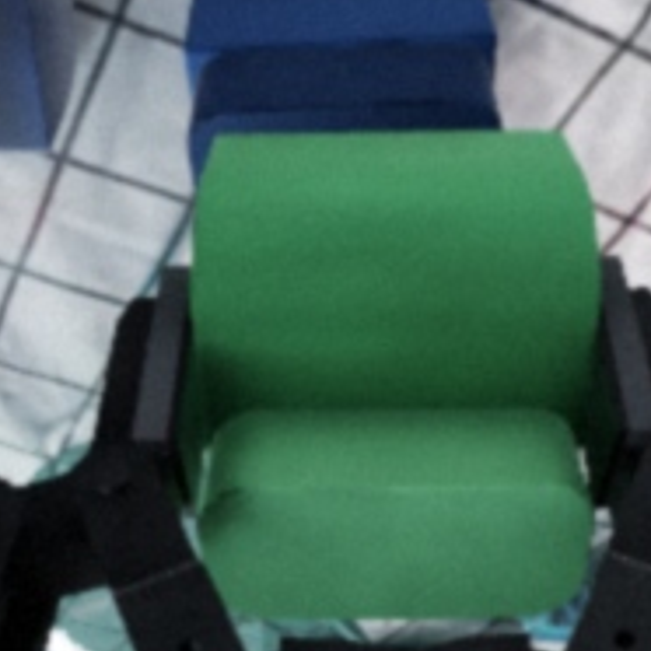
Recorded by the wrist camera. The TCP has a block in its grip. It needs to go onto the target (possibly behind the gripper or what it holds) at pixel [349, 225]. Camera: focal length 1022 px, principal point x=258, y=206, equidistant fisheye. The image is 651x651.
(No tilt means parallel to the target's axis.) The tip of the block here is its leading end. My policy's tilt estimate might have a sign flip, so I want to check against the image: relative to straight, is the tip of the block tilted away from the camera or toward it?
The tip is tilted away from the camera.
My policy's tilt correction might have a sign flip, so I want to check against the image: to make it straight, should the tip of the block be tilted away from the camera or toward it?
The tip should be tilted toward the camera.
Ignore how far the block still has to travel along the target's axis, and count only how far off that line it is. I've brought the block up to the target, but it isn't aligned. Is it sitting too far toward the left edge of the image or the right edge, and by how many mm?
The right edge, 7.0 mm
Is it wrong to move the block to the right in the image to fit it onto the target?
Yes
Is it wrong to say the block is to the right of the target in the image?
No
